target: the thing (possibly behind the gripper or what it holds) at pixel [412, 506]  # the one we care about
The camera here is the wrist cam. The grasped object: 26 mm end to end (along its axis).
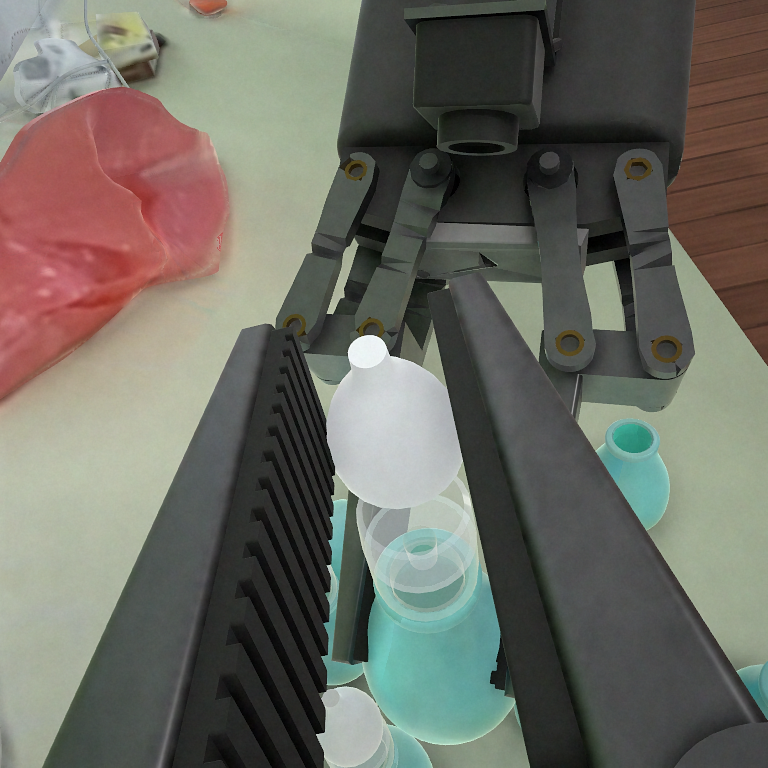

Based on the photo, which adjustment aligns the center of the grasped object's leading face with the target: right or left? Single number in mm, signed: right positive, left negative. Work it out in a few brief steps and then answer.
Leading end at [399, 446], target at [412, 506]
Gap along the axis ≈ 16.9 mm
Pushed straight on, it lands at [413, 508]
Its miss has a component of 0.0 px right
Scale that way ≈ 6.05 px/mm
Offset = 0.0 / 6.05 = 0.0 mm
Final answer: 0.0
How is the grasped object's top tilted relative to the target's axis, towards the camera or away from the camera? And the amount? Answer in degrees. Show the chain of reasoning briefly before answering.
If it were straight, the grasped object would be seen about 38° from end-on
It's seen about 27° from end-on
Its top leans 38 - 27 = 11° towards the camera, so its leading end points away from the camera
Final answer: Towards, 11 deg
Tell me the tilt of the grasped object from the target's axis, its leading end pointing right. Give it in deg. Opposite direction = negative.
2
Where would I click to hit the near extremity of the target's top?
[424, 557]
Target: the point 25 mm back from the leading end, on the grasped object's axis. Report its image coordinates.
[369, 355]
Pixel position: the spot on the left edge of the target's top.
[355, 519]
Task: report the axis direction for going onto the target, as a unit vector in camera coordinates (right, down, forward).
[0.15, 0.67, 0.73]
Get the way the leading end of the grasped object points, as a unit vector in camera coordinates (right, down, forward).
[0.16, 0.50, 0.85]
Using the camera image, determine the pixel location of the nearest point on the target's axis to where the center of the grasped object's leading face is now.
[398, 444]
